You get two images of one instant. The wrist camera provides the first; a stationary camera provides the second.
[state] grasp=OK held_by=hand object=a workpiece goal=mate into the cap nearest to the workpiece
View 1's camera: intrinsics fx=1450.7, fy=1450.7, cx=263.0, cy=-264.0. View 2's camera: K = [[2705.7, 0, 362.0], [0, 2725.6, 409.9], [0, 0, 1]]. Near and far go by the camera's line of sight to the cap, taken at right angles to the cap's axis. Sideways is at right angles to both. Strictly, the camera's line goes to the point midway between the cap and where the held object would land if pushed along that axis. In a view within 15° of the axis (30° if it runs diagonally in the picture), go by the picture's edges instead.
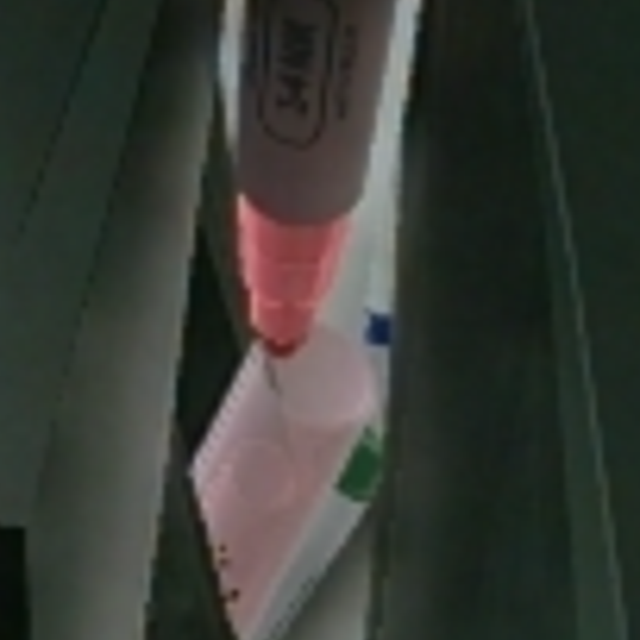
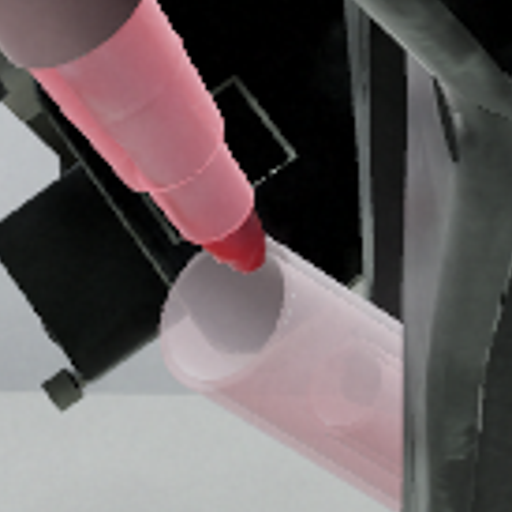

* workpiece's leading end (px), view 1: (277, 353)
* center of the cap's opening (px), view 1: (316, 371)
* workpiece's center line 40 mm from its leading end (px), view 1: (310, 63)
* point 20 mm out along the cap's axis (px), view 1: (395, 224)
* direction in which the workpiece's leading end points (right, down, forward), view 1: [-0.06, 0.81, 0.58]
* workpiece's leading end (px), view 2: (257, 265)
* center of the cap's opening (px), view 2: (225, 310)
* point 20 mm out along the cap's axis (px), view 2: (48, 199)
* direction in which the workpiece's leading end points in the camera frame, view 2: [0.44, 0.62, 0.66]
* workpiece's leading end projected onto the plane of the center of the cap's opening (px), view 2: (263, 269)
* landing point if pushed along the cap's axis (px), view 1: (274, 358)
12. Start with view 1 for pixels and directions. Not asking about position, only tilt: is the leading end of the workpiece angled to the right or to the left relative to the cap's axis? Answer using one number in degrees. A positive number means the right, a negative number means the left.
11.0
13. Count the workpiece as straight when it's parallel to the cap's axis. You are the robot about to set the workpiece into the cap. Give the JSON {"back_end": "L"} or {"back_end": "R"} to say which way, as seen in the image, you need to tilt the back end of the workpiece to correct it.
{"back_end": "R"}
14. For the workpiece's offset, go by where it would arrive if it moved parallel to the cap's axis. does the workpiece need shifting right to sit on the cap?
yes
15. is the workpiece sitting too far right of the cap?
no
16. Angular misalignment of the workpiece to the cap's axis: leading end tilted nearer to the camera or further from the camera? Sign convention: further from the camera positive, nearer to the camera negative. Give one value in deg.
14.3
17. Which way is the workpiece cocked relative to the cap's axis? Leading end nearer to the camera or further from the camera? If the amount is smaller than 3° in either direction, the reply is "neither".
further
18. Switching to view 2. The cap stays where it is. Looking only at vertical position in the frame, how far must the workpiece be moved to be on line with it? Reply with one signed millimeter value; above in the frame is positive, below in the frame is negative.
-4.1 mm
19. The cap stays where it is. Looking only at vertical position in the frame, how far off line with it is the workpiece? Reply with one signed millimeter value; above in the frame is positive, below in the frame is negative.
+4.1 mm
